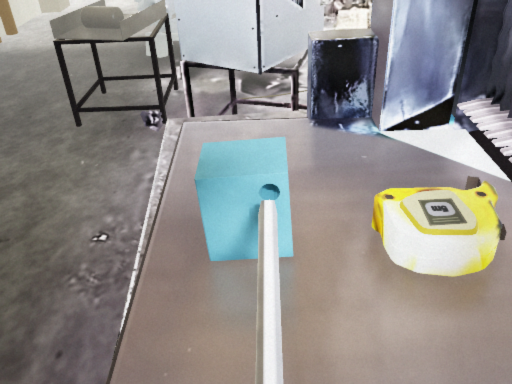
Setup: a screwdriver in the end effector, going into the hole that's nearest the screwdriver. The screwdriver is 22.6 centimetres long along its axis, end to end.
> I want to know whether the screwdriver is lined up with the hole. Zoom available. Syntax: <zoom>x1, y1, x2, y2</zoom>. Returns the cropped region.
<zoom>210, 140, 320, 250</zoom>
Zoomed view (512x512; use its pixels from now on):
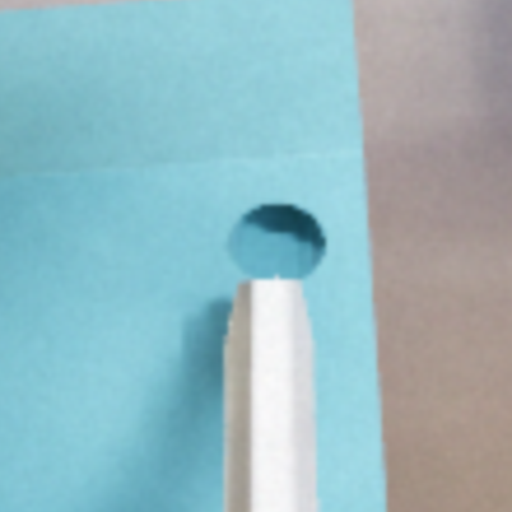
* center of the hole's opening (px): (275, 244)
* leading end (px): (269, 282)
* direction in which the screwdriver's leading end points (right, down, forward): [0.03, -0.52, 0.86]
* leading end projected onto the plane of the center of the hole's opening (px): (268, 212)
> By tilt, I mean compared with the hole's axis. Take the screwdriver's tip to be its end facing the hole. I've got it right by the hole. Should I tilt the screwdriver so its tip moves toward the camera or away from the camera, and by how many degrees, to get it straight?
Tip toward the camera, 2°
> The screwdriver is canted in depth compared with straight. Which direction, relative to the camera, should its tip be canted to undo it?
Toward the camera
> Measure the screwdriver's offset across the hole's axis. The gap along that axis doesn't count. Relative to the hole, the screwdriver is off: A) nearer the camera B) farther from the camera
A
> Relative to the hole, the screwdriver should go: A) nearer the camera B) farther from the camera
B
